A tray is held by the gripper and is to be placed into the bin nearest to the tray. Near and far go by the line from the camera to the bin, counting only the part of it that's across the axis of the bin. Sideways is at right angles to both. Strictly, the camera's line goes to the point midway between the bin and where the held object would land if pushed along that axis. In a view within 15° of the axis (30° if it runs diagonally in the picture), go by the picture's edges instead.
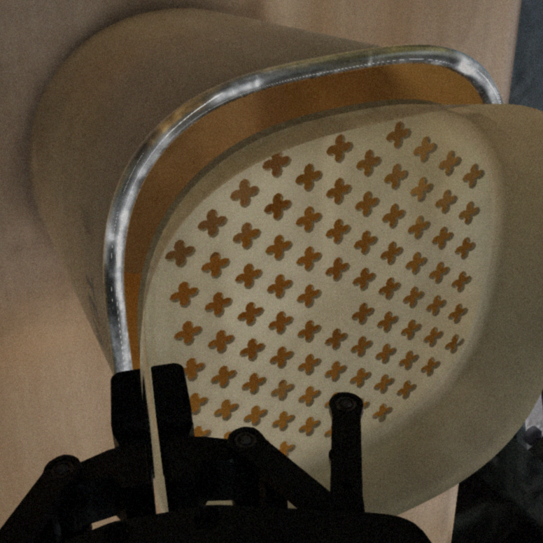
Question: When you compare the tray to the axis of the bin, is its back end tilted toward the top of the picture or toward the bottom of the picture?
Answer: down
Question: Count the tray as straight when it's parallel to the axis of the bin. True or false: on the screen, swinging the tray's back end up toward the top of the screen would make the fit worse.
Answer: False
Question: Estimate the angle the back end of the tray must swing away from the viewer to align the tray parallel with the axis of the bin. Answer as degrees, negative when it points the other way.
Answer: 1
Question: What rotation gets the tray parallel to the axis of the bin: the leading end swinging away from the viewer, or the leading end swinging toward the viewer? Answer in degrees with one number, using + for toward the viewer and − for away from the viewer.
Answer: 1
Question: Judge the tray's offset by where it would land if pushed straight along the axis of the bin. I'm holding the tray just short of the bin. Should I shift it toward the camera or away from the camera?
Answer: I should shift it away from the camera.
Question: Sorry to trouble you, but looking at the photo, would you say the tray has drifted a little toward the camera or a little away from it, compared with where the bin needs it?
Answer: toward
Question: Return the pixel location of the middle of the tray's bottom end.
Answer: (334, 303)
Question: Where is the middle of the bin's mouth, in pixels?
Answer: (334, 286)
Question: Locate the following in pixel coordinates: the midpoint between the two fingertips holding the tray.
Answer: (149, 392)
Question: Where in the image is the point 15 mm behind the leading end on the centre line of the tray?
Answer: (361, 331)
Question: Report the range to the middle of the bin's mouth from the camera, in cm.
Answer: 22.7 cm
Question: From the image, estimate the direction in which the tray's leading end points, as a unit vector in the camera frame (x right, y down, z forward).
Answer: [-0.40, -0.40, 0.82]
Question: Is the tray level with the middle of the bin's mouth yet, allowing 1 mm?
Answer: no
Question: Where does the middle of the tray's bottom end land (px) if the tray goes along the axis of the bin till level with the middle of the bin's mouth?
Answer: (316, 288)
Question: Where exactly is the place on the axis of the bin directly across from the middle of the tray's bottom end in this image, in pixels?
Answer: (351, 300)
